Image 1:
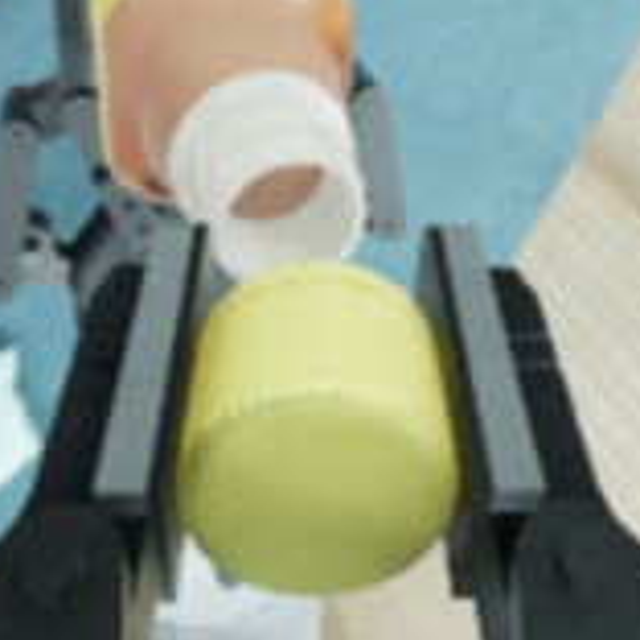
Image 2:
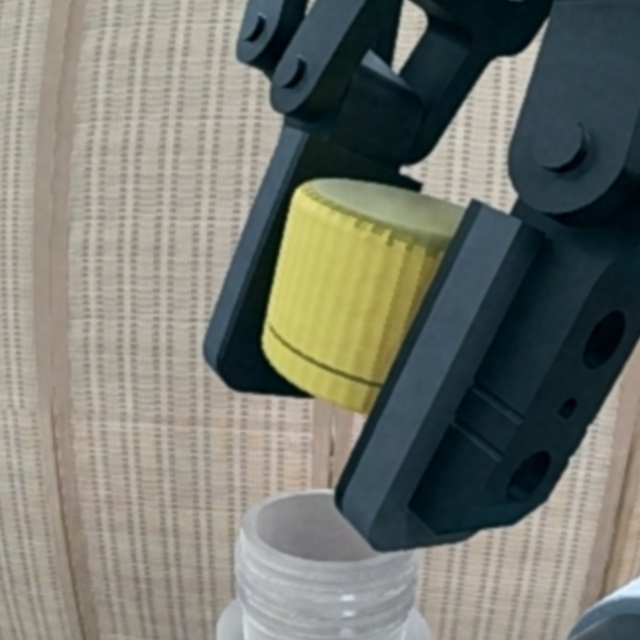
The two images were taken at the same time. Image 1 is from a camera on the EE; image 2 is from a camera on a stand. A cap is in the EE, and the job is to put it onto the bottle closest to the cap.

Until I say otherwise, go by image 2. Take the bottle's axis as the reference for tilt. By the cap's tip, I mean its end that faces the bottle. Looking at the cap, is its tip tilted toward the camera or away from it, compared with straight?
away
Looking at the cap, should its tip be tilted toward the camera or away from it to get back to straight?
toward
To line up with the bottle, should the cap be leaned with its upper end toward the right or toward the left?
Its upper end should be leaned toward the left.
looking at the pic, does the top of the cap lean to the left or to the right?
right
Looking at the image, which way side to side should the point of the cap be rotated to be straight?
Right
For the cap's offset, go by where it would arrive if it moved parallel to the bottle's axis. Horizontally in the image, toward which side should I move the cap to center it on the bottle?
The left.
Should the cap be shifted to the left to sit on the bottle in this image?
Yes
